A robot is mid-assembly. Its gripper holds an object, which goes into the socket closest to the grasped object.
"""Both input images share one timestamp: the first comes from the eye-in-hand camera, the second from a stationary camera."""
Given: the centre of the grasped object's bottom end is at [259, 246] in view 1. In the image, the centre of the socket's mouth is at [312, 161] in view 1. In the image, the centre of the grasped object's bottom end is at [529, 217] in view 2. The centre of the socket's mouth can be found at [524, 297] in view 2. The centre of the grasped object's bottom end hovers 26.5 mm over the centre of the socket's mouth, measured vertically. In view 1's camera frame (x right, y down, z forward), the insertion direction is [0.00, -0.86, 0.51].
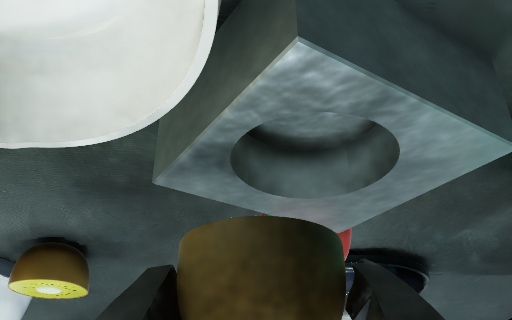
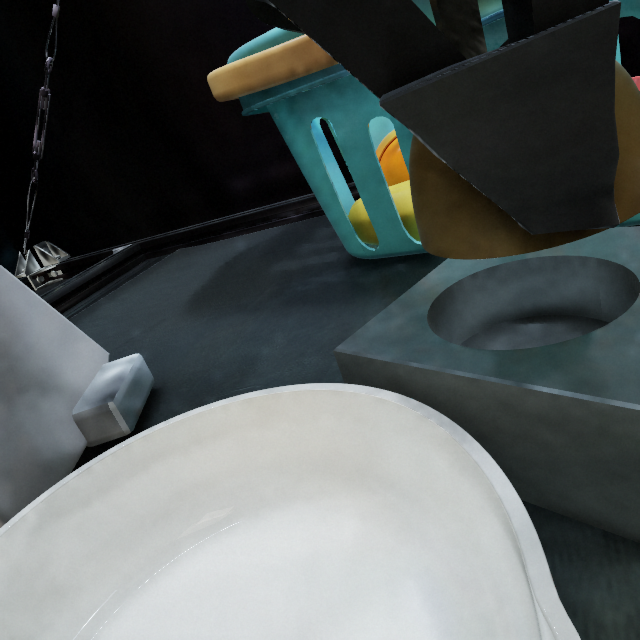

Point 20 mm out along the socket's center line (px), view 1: [317, 221]
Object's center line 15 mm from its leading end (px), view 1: [260, 299]
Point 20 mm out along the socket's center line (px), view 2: [512, 225]
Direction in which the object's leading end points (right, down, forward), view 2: [0.32, 0.87, 0.38]
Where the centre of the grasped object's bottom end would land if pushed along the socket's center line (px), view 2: [546, 324]
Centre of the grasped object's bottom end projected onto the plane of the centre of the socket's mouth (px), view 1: [258, 165]

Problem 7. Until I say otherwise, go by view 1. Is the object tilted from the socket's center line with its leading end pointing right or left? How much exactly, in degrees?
Left, 1°

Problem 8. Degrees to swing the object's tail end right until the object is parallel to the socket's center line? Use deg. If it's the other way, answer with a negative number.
-1

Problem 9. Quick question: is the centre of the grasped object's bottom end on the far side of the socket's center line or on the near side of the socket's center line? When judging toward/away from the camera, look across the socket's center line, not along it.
Far side
